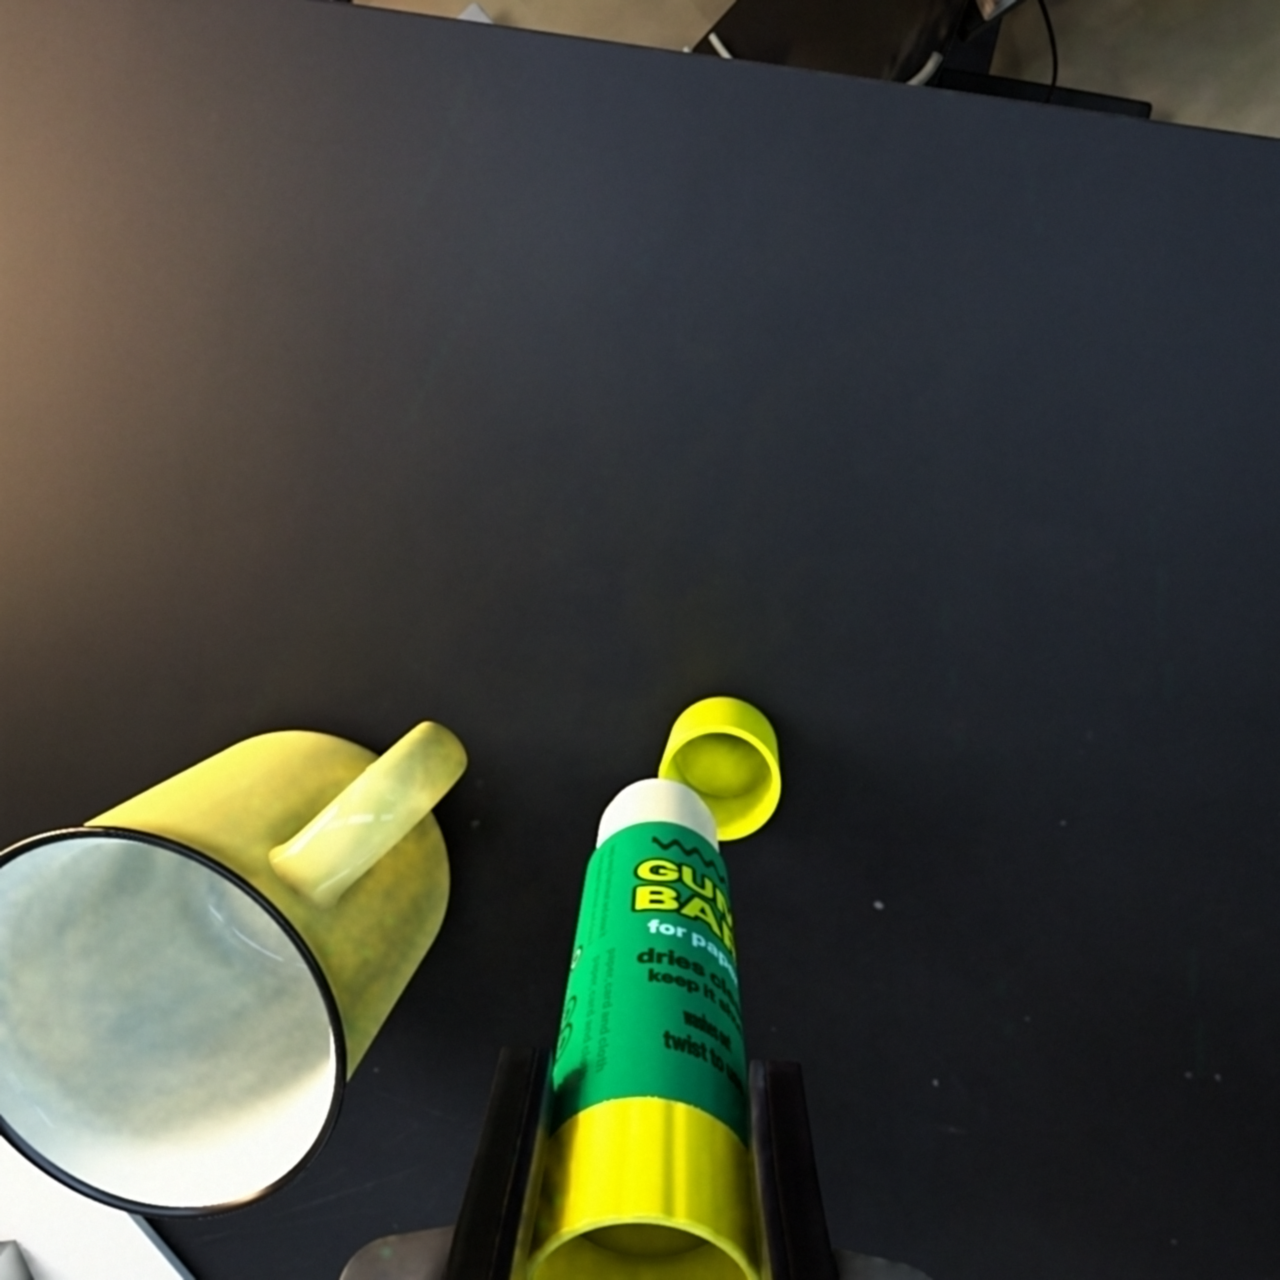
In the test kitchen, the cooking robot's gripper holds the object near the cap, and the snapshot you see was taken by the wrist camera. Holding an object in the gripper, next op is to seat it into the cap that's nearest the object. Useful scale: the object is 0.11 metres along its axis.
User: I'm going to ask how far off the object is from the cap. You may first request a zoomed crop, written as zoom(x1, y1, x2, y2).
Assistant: zoom(200, 530, 840, 1170)
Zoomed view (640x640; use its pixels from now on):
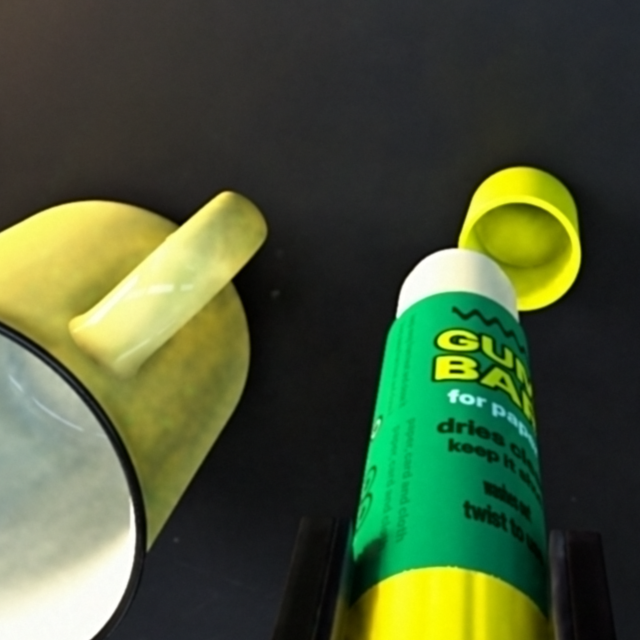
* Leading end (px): (458, 294)
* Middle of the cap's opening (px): (518, 254)
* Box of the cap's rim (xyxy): [464, 201, 574, 305]
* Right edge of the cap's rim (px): (573, 265)
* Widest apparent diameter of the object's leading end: 105 px
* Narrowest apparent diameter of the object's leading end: 92 px
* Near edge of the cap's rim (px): (529, 202)
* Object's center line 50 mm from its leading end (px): (453, 436)
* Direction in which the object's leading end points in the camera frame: [0.04, -0.32, 0.95]
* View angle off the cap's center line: 21°
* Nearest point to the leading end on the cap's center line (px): (515, 283)

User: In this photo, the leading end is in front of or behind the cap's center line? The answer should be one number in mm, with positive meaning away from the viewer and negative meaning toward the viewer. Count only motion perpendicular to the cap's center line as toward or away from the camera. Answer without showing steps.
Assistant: 5.9

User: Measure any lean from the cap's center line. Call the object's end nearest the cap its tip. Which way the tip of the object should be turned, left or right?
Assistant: It should be turned to the right.

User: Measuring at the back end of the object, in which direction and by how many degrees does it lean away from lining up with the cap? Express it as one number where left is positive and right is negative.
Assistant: -6°

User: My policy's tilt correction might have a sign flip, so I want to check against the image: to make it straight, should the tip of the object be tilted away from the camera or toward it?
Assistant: The tip should be tilted away from the camera.

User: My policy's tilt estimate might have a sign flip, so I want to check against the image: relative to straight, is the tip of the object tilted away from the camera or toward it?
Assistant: The tip is tilted toward the camera.
